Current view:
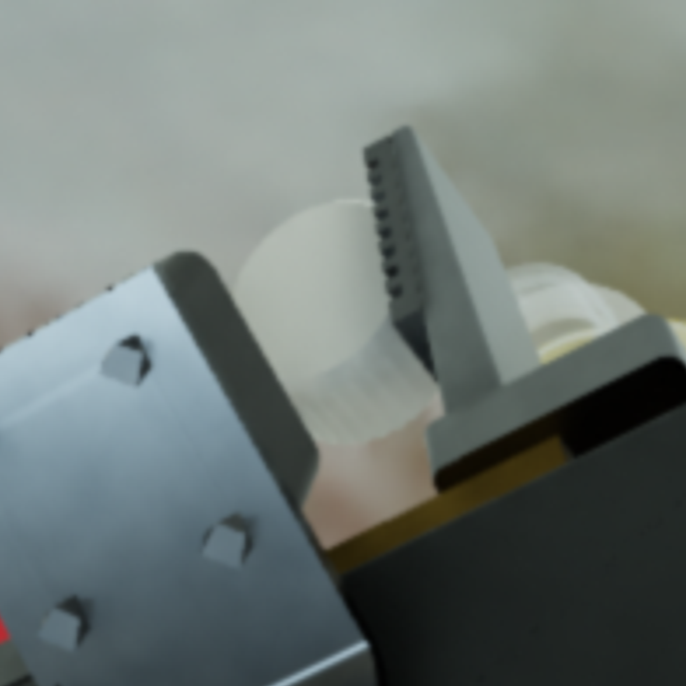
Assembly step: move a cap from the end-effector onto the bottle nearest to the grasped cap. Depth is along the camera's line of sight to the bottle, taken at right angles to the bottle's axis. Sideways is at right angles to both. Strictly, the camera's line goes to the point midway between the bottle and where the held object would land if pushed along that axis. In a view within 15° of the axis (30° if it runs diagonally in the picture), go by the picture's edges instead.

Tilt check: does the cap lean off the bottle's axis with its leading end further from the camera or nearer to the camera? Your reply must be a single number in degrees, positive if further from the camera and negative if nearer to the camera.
-1
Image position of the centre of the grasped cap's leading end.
(368, 345)
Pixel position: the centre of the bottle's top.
(521, 338)
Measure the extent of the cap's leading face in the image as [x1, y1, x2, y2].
[275, 250, 466, 447]
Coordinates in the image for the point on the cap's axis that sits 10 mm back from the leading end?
(332, 307)
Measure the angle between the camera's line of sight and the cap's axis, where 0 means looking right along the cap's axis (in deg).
43
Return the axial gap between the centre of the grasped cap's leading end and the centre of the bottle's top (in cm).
2.03
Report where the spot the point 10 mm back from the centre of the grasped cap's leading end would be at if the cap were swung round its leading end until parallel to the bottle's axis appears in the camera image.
(333, 308)
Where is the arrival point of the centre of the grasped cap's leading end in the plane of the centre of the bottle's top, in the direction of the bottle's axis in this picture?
(434, 414)
